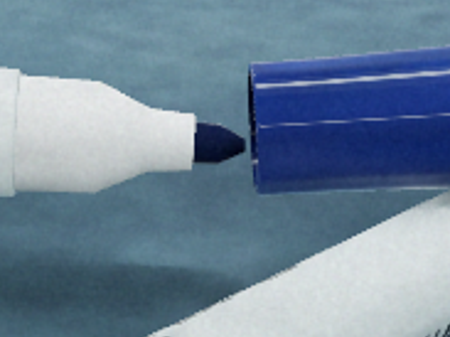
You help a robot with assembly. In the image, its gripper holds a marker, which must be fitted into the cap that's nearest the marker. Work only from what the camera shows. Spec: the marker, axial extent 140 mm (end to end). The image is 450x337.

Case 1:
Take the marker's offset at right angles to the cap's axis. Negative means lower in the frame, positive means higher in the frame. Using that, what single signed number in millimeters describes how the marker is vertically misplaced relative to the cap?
-1.7 mm
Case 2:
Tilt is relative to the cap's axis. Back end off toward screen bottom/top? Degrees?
Toward screen top, 7°
